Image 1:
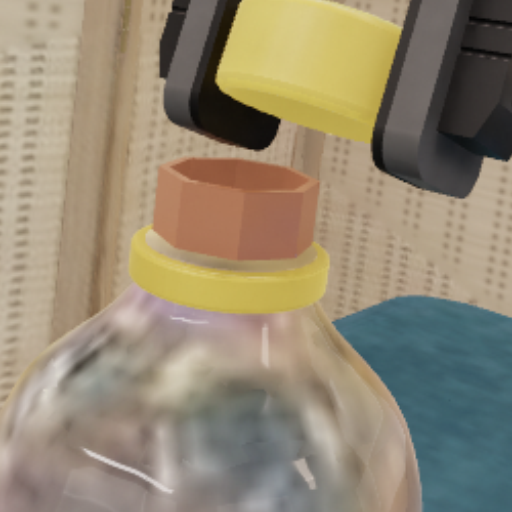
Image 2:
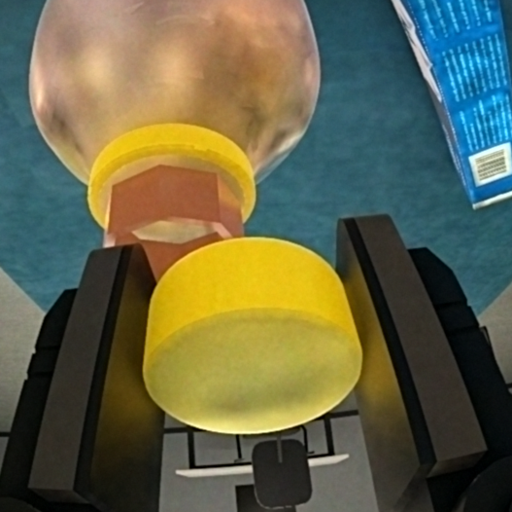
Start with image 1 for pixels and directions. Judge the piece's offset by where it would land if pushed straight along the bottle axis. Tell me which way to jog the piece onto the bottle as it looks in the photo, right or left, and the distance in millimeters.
Left, 9.3 millimeters

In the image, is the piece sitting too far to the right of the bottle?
Yes

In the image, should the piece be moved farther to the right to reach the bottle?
No

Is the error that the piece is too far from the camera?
No

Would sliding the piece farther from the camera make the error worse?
No

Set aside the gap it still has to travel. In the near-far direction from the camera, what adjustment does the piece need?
Move it farther from the camera.

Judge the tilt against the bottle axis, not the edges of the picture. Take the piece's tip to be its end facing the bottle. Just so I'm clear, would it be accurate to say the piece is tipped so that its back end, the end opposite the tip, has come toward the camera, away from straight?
No

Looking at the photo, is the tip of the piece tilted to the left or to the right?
To the left.

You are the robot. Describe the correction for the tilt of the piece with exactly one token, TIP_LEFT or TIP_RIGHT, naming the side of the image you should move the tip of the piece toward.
TIP_RIGHT

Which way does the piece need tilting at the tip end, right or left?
Right
